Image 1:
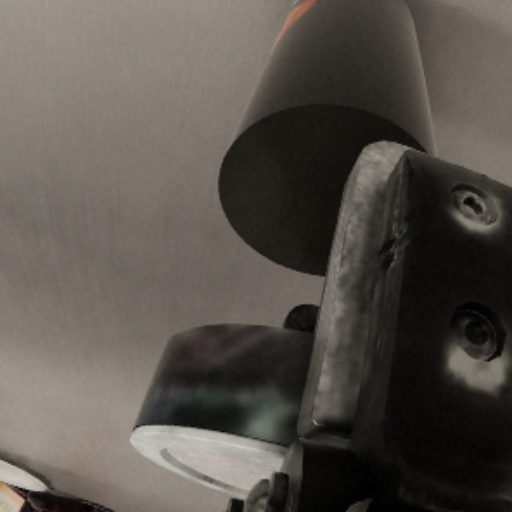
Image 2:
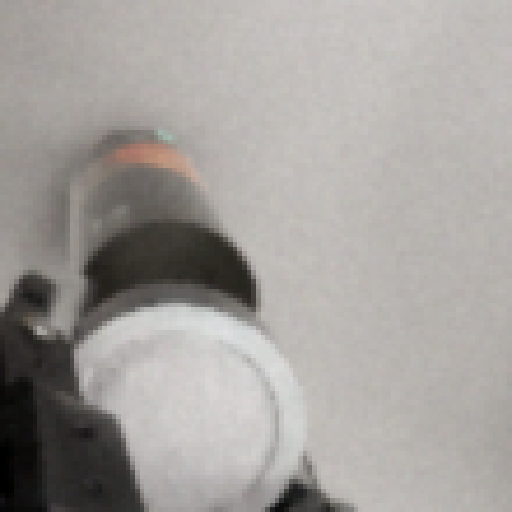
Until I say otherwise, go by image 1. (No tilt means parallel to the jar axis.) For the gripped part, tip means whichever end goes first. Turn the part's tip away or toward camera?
away
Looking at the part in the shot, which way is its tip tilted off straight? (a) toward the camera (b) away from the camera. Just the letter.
a
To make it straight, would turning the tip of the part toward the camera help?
No
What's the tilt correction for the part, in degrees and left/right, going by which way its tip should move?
5° left
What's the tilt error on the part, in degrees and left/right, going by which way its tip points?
5° right
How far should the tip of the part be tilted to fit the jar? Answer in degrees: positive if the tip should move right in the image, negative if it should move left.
-5°
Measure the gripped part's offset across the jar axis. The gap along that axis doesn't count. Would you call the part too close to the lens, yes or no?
No
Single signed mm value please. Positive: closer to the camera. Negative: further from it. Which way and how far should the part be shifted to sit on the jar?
3.5
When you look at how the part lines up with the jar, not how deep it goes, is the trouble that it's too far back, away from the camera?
Yes
